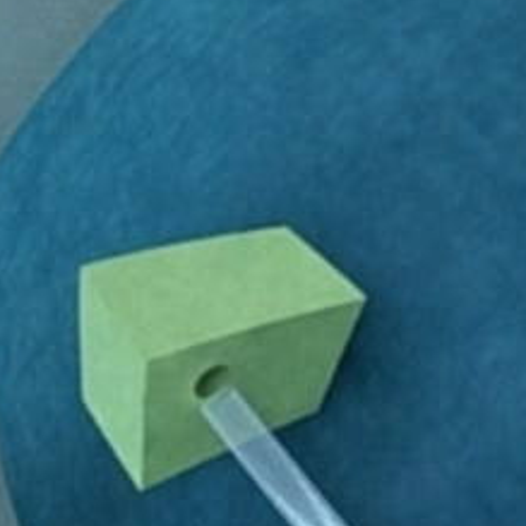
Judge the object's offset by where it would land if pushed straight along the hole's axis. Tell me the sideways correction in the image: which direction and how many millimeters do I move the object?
Right, 2.0 mm
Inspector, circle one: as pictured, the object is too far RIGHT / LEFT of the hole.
Left
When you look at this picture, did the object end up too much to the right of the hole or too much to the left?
left
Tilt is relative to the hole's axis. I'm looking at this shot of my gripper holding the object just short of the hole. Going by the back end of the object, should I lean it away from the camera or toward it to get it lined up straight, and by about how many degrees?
Toward the camera, 13.6°
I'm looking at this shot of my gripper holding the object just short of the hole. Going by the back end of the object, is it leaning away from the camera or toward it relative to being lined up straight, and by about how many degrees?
Away from the camera, 13.6°
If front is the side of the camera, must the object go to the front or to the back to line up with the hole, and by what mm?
To the front, 3.3 mm.
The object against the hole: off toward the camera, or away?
away
